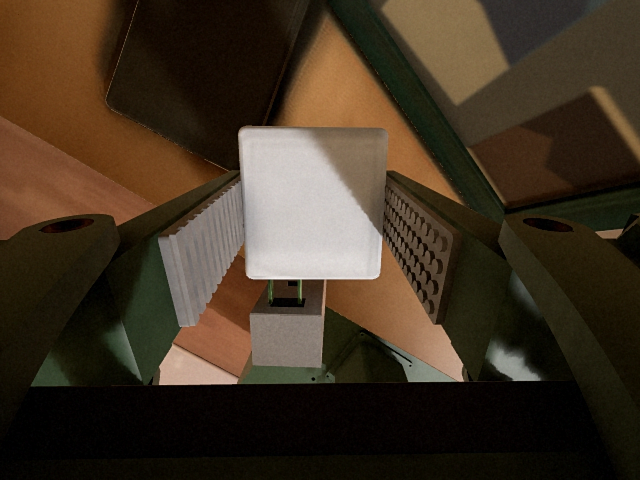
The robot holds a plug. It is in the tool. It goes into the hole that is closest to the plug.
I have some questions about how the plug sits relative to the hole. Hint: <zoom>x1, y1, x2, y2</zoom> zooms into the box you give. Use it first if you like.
<zoom>190, 180, 360, 350</zoom>
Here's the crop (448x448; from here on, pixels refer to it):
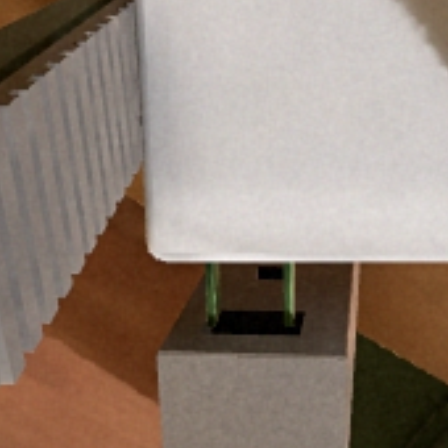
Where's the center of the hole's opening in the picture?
(253, 322)
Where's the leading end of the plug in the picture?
(251, 319)
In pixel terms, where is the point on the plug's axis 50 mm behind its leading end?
(245, 19)
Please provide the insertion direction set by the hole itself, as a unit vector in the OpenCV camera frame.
[0.00, 0.97, 0.24]
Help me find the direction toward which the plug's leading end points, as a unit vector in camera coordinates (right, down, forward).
[-0.01, 0.97, 0.23]
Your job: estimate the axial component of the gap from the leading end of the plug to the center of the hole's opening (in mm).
1.9 mm
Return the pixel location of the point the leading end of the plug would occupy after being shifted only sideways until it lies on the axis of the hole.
(253, 312)
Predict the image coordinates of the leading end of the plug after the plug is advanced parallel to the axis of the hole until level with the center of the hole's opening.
(252, 329)
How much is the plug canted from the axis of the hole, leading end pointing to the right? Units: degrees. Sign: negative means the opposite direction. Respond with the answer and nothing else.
0
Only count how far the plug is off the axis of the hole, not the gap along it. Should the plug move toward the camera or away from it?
away
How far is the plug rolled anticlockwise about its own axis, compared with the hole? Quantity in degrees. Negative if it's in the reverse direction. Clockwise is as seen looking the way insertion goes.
4
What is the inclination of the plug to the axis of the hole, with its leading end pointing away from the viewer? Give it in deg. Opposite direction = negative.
-1
